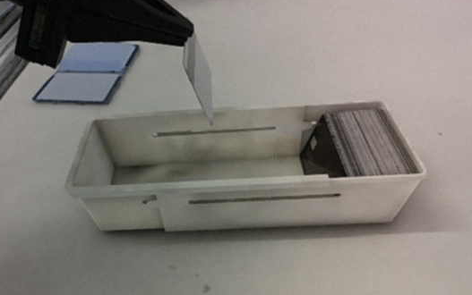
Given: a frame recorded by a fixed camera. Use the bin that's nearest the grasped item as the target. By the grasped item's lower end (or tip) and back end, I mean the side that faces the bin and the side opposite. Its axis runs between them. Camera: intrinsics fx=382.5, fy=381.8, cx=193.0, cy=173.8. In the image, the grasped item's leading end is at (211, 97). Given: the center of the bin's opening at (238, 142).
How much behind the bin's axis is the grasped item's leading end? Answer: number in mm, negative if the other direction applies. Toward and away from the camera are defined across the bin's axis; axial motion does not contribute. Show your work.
Lower end at (211, 97), bin at (238, 142)
Gap along the axis ≈ 35.1 mm
Pushed straight in, it lands at (213, 131)
Its miss has a component of 12.1 px away from the viewer
Scale that way ≈ 0.75 px/mm
Offset = 12.1 / 0.75 = 16.1 mm
Answer: 16.1
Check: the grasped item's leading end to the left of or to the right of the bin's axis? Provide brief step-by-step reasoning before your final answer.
Lower end at (211, 97), bin at (238, 142)
Gap along the axis ≈ 35.1 mm
Pushed straight in, it lands at (213, 131)
Its miss has a component of 24.1 px to the left
Scale that way ≈ 1.18 px/mm
Offset = 24.1 / 1.18 = 20.4 mm
Answer: Left
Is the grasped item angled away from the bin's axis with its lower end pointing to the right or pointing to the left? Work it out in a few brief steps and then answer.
Lower end at (211, 97)
30 mm back along its center line: (197, 65)
If it were straight, that would be at (209, 63)
The difference has a component of 11.8 px to the left
At about 1.33 px/mm, that's 11.8 / 1.33 = 8.9 mm
Its back end leans asin(8.9 / 30) = 17° that way, so its lower end points to the right
Answer: Right
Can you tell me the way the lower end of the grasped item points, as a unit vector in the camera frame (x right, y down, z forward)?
[0.38, 0.69, 0.62]
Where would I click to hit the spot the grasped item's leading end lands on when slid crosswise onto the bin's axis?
(238, 107)
